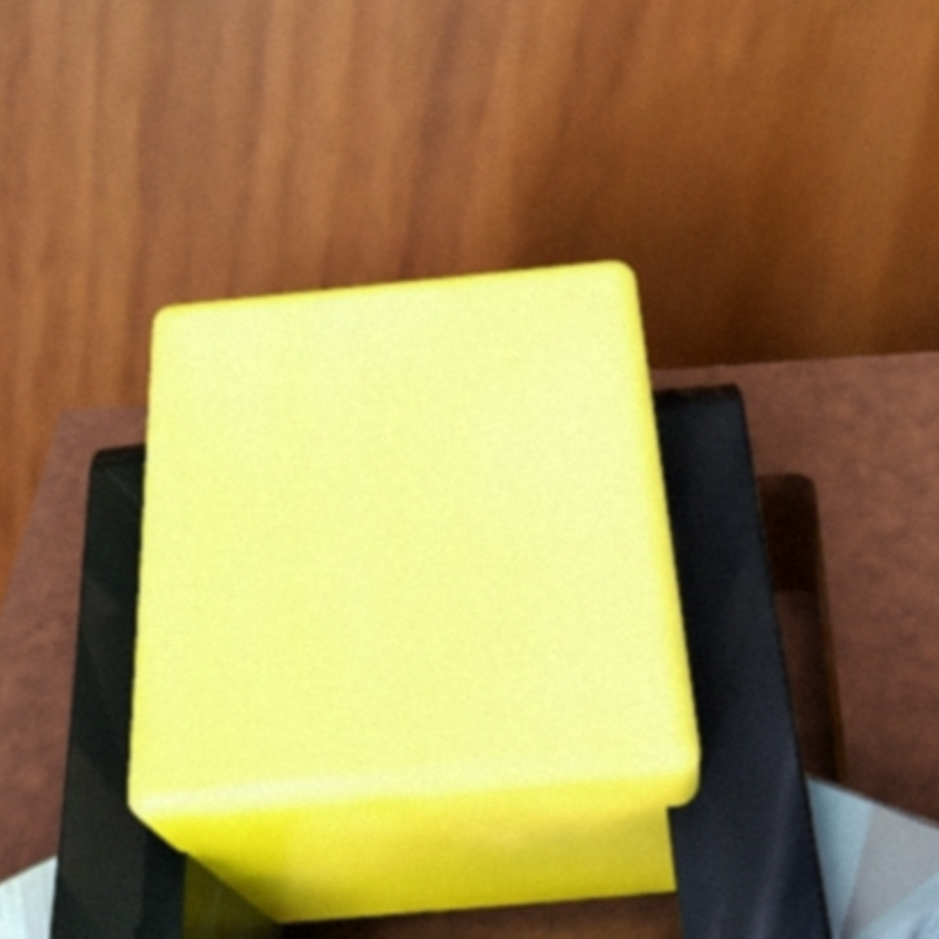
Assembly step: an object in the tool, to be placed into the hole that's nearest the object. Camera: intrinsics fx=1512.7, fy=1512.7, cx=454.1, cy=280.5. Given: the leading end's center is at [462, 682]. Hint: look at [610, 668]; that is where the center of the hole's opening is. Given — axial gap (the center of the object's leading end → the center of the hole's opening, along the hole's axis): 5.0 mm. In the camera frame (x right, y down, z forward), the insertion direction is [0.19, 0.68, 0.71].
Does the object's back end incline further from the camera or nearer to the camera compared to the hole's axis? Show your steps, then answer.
If it were straight, the object would be seen about 30° from end-on
It's seen about 19° from end-on
Its back end leans 30 - 19 = 11° nearer to the camera, so its leading end points further from the camera
Answer: Nearer
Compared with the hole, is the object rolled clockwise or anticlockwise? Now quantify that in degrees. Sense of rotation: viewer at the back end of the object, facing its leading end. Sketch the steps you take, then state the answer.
Across its leading end, its midline runs from [258, 699] to [669, 664]
Matched to the hole, that would run from [260, 680] to [671, 683]
So it's rolled about 5° anticlockwise
Answer: Anticlockwise, 5°
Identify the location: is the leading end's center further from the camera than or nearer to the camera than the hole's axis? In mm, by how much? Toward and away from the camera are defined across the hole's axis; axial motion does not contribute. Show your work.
Leading end at [462, 682], hole at [610, 668]
Gap along the axis ≈ 5.0 mm
Pushed straight in, it lands at [475, 715]
Its miss has a component of 5.4 px nearer to the camera
Scale that way ≈ 12.61 px/mm
Offset = 5.4 / 12.61 = 0.4 mm
Answer: Nearer, 0.4 mm
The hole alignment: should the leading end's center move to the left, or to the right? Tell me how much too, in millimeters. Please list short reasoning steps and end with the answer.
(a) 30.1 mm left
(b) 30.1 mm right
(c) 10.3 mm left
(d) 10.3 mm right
Leading end at [462, 682], hole at [610, 668]
Gap along the axis ≈ 5.0 mm
Pushed straight in, it lands at [475, 715]
Its miss has a component of 142.9 px to the left
Scale that way ≈ 13.89 px/mm
Offset = 142.9 / 13.89 = 10.3 mm
Answer: d
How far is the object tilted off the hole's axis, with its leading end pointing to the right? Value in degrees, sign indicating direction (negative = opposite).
-2
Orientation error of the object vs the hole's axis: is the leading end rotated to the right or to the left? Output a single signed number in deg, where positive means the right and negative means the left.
-2
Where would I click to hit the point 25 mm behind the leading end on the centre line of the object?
[416, 539]
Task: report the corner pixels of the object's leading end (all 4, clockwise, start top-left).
[263, 503], [644, 468], [700, 894], [254, 928]
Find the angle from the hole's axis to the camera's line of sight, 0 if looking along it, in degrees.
29°
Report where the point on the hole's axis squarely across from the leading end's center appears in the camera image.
[602, 633]
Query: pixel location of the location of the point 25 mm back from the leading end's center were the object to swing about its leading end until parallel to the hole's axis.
[383, 471]
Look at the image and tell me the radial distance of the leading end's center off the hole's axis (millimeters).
10.3 mm
